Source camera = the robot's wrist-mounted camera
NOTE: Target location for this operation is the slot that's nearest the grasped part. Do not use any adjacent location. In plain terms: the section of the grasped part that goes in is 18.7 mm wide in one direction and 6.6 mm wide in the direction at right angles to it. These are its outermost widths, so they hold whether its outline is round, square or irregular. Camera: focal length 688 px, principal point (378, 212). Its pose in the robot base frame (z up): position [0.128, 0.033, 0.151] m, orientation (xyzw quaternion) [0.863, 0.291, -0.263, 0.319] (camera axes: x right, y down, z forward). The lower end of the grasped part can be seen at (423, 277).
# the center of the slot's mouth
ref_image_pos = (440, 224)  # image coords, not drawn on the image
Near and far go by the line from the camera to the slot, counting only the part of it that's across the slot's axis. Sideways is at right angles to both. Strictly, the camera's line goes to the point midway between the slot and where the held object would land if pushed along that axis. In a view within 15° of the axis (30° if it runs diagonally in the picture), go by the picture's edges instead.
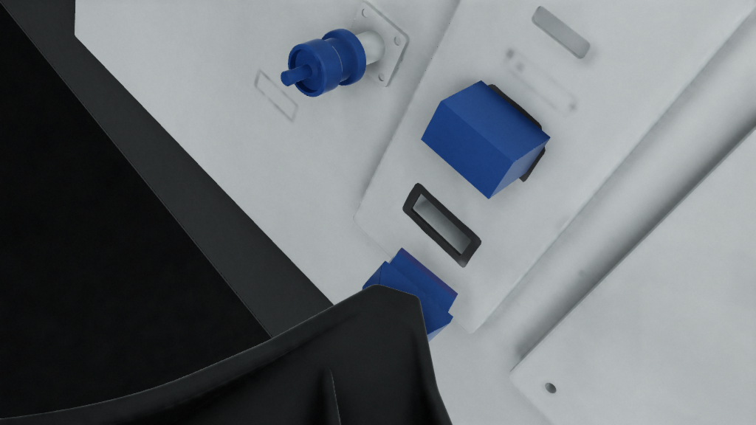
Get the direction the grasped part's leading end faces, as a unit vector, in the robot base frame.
[-0.24, -0.13, -0.96]
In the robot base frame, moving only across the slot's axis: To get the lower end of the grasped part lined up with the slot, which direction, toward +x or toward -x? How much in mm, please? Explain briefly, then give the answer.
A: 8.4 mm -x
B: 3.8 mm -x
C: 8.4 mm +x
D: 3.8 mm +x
Move toward the bottom of the picture ≈ -8.6 mm, along [0.97, -0.24, 0.00]
Move away from the viewer ≈ 0.2 mm, along [-0.24, -0.97, 0.00]
x: -8.6 × 0.97 + 0.2 × -0.24 = -8.4 mm
Answer: A
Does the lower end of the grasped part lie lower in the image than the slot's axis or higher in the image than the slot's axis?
Lower
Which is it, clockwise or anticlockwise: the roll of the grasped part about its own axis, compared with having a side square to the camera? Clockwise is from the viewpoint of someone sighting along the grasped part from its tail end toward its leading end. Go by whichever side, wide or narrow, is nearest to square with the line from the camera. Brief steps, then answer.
Across its leading end, its midline runs from (395, 254) to (451, 300)
Square to the camera, that would run from (393, 257) to (453, 297)
So it's rolled about 8° clockwise
Answer: Clockwise
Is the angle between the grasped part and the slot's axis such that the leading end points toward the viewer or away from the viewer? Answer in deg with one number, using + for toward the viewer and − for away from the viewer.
-11
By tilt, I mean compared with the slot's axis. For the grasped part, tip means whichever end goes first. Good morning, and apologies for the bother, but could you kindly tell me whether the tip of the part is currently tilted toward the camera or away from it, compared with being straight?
Away
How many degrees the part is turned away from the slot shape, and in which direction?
6° clockwise
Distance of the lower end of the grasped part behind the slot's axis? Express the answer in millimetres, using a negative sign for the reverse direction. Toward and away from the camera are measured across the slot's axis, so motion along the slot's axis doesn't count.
-0.2
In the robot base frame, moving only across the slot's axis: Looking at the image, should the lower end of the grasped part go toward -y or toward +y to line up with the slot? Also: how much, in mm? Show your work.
Move toward the bottom of the picture ≈ -8.6 mm, along [0.97, -0.24, 0.00]
Move away from the viewer ≈ 0.2 mm, along [-0.24, -0.97, 0.00]
y: -8.6 × -0.24 + 0.2 × -0.97 = 1.9 mm
Answer: 1.9 mm +y
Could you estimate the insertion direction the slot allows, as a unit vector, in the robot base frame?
[0.00, 0.00, -1.00]
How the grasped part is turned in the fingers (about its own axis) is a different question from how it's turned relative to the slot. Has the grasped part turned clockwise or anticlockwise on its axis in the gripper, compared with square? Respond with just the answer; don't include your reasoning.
Clockwise
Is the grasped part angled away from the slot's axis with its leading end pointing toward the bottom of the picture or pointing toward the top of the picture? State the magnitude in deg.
12° up
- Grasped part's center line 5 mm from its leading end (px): (416, 288)
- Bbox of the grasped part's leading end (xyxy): [388, 247, 458, 307]
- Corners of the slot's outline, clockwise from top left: (420, 192), (471, 240), (460, 256), (410, 209)
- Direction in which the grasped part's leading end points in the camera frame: [0.41, -0.46, 0.79]
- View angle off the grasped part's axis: 40°
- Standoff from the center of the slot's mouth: 16.6 mm
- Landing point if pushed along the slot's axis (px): (459, 249)
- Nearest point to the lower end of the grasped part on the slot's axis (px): (403, 250)
